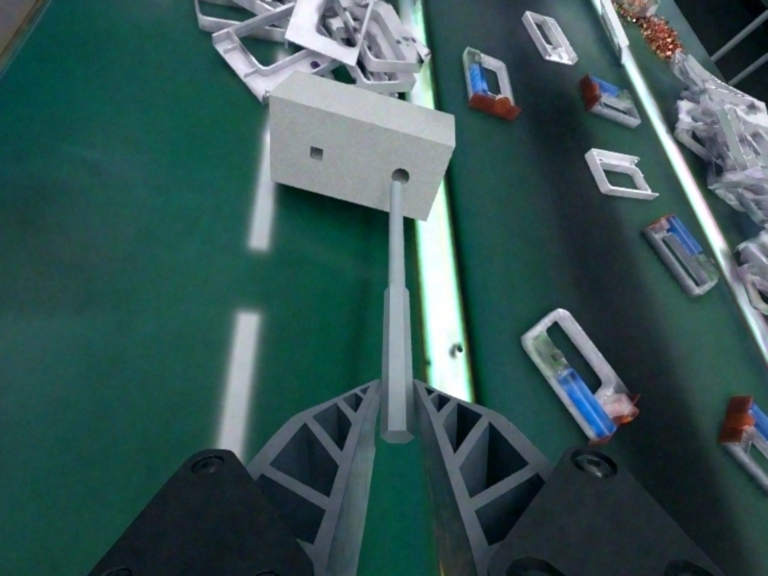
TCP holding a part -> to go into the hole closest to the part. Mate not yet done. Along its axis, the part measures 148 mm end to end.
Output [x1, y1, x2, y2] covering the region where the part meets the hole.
[350, 90, 450, 190]
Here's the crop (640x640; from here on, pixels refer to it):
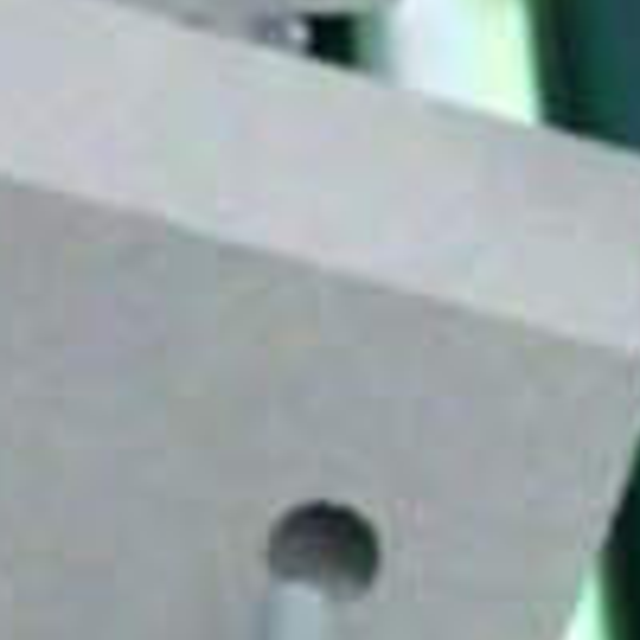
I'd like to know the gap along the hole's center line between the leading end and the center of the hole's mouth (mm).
29.4 mm
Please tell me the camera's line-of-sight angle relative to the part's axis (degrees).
28 deg
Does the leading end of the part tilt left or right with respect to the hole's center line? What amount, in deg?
Can't tell exactly from this view: probably between 27 deg left and 20 deg right. I'd look again from closer, or from another side.
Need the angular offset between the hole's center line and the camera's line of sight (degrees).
28 deg
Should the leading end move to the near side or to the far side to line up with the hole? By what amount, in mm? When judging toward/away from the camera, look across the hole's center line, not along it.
Far side, 9.0 mm
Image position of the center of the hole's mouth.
(323, 555)
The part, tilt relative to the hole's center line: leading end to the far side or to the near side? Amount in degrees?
Hard to tell from this view: probably between 34 deg to the near side and 14 deg to the far side. A closer look or another angle would help.
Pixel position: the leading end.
(294, 616)
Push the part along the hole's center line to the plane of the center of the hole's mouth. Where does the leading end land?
(324, 471)
